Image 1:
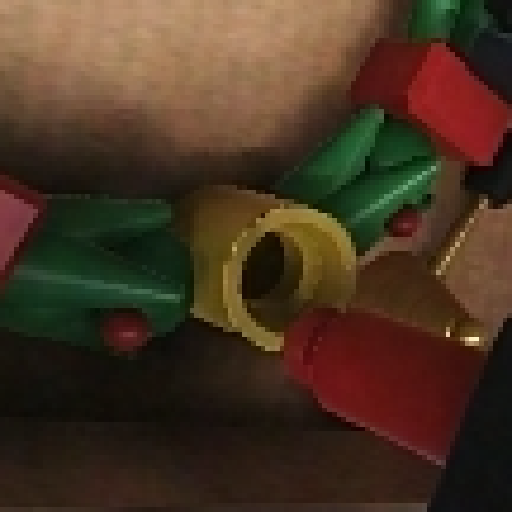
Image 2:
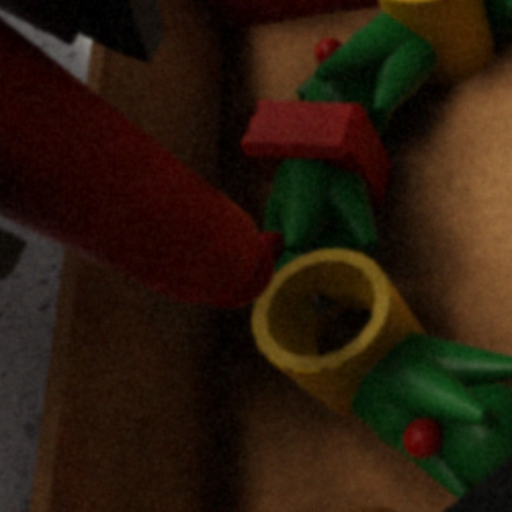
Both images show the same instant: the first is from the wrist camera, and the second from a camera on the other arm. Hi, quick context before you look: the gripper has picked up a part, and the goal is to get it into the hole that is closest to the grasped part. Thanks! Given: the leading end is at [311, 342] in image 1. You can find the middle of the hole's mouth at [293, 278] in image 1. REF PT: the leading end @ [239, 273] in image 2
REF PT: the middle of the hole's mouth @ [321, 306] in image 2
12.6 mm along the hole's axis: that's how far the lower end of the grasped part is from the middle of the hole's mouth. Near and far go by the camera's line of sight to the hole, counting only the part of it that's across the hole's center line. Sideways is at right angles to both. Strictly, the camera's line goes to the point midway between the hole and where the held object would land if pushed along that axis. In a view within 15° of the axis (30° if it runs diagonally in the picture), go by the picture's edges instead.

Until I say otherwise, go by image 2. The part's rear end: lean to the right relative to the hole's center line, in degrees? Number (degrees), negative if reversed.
-6
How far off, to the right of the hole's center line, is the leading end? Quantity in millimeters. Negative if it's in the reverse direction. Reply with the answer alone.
-5.4
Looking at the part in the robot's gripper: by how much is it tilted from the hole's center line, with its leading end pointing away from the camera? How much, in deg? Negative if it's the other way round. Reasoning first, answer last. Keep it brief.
Leading end at [239, 273]
30 mm back along its center line: [112, 193]
If it were straight, that would be at [120, 161]
The difference has a component of 20.2 px nearer to the camera
At about 6.15 px/mm, that's 20.2 / 6.15 = 3.3 mm
Its rear end leans asin(3.3 / 30) = 6° that way, so its leading end points further from the camera
So: 6
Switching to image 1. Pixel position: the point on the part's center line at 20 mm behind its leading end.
[399, 379]
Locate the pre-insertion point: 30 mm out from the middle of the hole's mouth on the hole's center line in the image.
[398, 317]
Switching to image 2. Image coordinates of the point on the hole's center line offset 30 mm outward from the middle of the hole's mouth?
[237, 215]
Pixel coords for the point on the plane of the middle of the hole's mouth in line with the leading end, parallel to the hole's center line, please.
[274, 307]
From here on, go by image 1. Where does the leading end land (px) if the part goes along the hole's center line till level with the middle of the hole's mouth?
[271, 324]
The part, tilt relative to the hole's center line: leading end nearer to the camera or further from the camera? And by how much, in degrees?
9° nearer
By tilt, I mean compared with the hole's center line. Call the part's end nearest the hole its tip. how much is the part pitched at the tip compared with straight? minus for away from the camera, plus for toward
+9°
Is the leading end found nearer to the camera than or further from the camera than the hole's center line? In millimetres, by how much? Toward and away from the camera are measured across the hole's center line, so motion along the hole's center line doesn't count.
0.2 mm nearer
